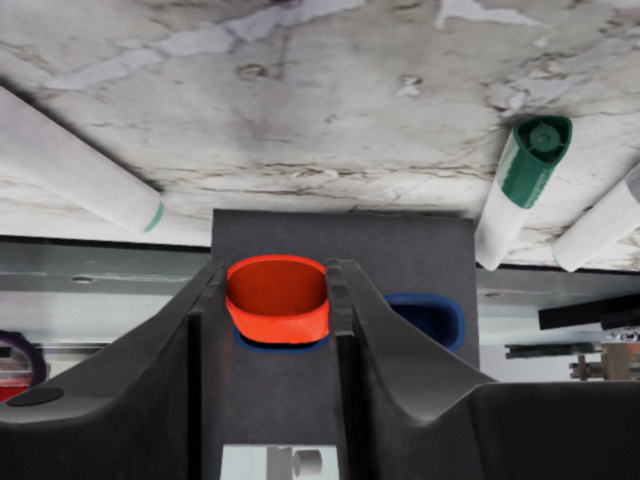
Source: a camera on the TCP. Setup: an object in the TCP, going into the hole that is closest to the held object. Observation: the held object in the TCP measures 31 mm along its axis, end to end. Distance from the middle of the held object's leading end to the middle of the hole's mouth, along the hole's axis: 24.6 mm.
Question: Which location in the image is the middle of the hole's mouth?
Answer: (281, 321)
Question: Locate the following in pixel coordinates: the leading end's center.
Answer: (285, 312)
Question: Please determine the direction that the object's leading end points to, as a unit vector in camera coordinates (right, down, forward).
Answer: [0.00, 0.30, 0.96]
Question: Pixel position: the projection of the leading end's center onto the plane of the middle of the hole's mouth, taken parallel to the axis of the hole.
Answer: (282, 321)
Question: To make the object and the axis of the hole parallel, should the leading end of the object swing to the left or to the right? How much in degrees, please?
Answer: 5° left
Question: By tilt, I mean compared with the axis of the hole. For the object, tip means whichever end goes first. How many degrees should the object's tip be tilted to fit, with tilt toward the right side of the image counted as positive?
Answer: -5°
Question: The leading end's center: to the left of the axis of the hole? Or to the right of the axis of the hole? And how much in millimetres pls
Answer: 0.5 mm right
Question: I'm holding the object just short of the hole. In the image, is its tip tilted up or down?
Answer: Down
